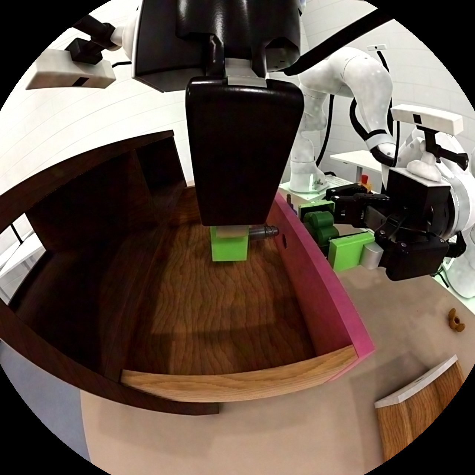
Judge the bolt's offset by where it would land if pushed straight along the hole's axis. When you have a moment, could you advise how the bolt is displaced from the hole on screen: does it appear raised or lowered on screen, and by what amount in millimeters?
Raised, 8.3 mm
